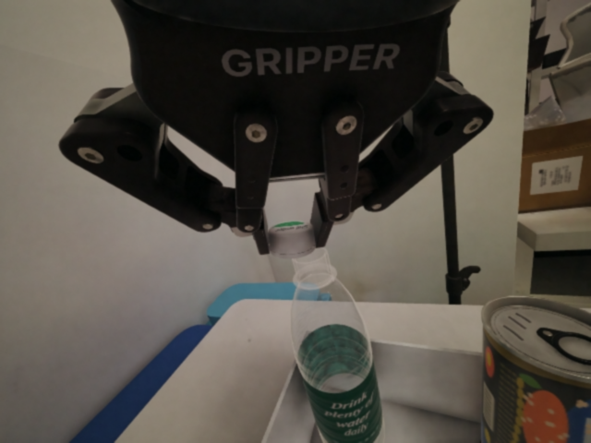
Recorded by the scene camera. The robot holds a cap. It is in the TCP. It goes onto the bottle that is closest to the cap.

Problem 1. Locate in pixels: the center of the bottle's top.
[309, 254]
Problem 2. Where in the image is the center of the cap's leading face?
[292, 248]
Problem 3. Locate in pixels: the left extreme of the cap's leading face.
[270, 250]
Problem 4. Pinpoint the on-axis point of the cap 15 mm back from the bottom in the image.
[290, 228]
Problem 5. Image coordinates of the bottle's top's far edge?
[306, 247]
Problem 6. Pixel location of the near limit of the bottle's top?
[312, 262]
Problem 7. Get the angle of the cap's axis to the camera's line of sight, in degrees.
66 degrees
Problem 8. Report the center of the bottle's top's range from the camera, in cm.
14.6 cm
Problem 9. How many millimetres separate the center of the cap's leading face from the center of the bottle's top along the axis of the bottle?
5 mm
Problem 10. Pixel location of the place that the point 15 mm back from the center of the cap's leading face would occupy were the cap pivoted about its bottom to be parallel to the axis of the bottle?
[287, 229]
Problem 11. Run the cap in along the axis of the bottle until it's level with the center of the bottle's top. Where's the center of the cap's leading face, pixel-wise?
[294, 254]
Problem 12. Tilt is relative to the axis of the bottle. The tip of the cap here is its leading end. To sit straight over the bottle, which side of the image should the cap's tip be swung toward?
Right
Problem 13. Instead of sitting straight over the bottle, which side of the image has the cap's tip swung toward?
Left
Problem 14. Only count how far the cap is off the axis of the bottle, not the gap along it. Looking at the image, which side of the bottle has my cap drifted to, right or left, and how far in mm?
Left, 10 mm
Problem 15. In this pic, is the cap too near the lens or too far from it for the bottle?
Too far
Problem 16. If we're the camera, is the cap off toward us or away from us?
away from us
